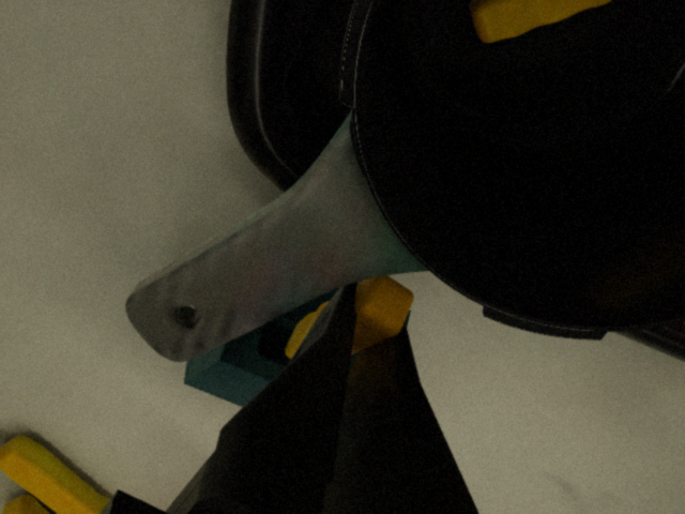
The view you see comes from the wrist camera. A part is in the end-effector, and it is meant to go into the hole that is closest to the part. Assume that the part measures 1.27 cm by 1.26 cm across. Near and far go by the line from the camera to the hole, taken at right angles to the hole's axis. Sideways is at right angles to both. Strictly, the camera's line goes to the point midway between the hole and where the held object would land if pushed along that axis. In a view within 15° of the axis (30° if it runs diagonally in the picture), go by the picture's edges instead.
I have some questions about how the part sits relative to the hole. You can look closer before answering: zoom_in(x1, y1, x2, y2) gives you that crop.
zoom_in(180, 260, 340, 420)
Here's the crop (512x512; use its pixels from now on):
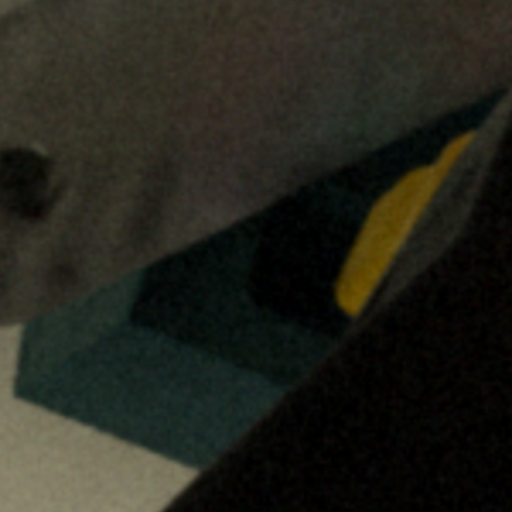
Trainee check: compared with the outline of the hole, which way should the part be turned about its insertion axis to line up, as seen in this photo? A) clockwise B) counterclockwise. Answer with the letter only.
B
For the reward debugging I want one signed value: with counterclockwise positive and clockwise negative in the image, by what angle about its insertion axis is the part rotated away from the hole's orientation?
-8°
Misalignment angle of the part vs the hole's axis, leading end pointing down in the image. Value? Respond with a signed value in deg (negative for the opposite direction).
0
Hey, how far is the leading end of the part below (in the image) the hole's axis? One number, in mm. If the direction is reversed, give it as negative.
4.6
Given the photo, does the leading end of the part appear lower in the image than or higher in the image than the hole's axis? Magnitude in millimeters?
Lower, 4.6 mm
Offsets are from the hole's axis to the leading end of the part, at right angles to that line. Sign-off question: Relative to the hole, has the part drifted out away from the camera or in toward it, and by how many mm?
Out away from the camera, 3.5 mm
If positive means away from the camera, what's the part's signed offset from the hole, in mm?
+3.5 mm
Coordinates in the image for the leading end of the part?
(394, 280)
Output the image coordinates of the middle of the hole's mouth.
(331, 258)
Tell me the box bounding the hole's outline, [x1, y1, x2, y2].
[240, 161, 418, 356]
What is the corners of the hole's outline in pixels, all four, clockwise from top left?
(287, 161), (418, 219), (376, 356), (240, 298)
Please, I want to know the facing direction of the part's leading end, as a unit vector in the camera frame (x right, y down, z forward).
[-0.43, 0.30, 0.85]
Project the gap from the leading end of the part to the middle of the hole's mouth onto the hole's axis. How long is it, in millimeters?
2.0 mm
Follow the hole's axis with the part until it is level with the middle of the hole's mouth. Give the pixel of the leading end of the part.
(386, 285)
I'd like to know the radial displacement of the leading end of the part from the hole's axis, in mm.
5.8 mm
